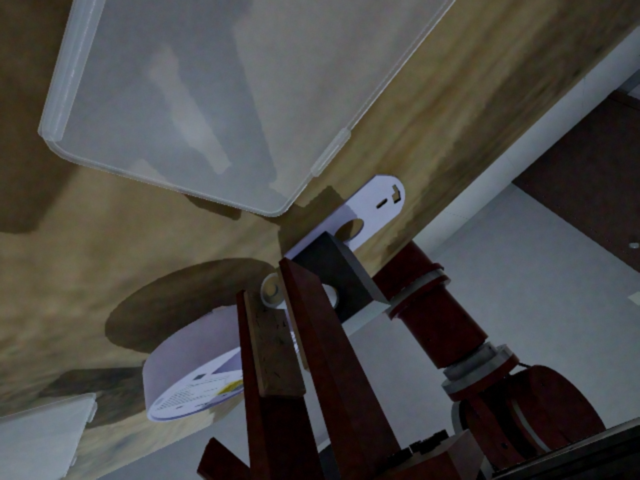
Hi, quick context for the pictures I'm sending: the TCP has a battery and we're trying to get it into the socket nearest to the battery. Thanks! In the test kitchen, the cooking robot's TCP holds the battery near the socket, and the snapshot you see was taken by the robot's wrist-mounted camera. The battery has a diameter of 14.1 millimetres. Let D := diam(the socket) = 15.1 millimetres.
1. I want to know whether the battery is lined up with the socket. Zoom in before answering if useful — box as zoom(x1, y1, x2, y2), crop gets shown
zoom(290, 230, 390, 330)
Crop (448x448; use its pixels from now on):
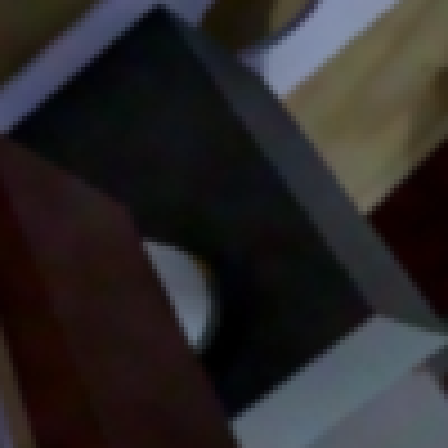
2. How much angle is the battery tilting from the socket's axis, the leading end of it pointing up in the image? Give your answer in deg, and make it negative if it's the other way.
2
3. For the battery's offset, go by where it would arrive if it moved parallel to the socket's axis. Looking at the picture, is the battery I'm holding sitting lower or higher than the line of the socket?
higher
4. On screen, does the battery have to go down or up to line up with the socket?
Down
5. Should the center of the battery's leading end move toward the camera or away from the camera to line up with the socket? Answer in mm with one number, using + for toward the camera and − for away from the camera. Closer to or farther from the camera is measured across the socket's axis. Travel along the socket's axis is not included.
0.4
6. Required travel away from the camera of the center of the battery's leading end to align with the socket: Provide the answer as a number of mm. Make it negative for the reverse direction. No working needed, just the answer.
-0.4
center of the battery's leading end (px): (170, 306)
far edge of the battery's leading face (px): (122, 297)
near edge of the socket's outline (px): (239, 343)
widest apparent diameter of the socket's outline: 123 px
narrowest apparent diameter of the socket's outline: 108 px
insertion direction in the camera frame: [0.46, 0.28, 0.84]
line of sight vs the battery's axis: 27°
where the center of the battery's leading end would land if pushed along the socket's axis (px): (185, 309)
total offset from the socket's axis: 2.8 mm
